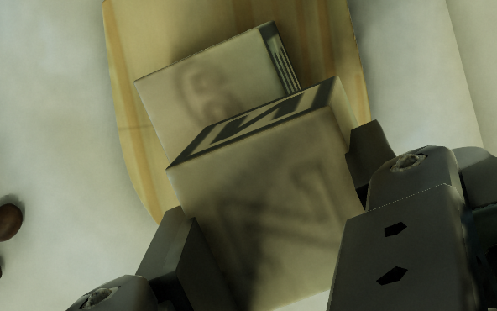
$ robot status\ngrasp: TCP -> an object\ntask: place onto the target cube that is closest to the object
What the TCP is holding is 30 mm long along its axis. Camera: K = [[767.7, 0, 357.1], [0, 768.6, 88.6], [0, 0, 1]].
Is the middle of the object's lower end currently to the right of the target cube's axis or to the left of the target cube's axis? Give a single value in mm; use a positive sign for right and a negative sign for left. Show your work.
Leading end at [298, 166], target cube at [222, 118]
Gap along the axis ≈ 6.4 mm
Pushed straight on, it lands at [300, 159]
Its miss has a component of 78.0 px right
Scale that way ≈ 4.71 px/mm
Offset = 78.0 / 4.71 = 16.6 mm
=> 16.6
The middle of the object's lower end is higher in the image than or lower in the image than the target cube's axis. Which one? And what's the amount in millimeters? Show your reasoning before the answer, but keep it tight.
Leading end at [298, 166], target cube at [222, 118]
Gap along the axis ≈ 6.4 mm
Pushed straight on, it lands at [300, 159]
Its miss has a component of 41.7 px toward the bottom of the picture
Scale that way ≈ 4.63 px/mm
Offset = 41.7 / 4.63 = 9.0 mm
=> 9.0 mm lower
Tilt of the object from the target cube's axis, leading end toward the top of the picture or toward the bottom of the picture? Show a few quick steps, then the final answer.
Leading end at [298, 166]
30 mm back along its center line: [284, 216]
If it were straight, that would be at [284, 209]
The difference has a component of 6.5 px toward the bottom of the picture
At about 5.83 px/mm, that's 6.5 / 5.83 = 1.1 mm
Its back end leans asin(1.1 / 30) = 2° that way, so its leading end points toward the top of the picture
=> up
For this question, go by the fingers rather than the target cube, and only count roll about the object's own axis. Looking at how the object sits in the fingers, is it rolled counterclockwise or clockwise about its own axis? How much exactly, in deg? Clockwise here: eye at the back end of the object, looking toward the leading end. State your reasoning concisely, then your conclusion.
Across its leading end, its midline runs from [232, 192] to [365, 140]
Square in the fingers, that would run from [233, 194] to [364, 139]
So it's rolled about 1° clockwise
=> 1 deg clockwise
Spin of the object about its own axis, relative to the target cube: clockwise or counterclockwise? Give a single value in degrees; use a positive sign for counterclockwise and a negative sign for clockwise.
-1
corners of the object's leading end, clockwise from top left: [203, 127], [338, 73], [392, 205], [260, 255]
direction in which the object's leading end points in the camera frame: [0.00, -0.17, 0.98]
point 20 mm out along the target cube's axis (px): [203, 136]
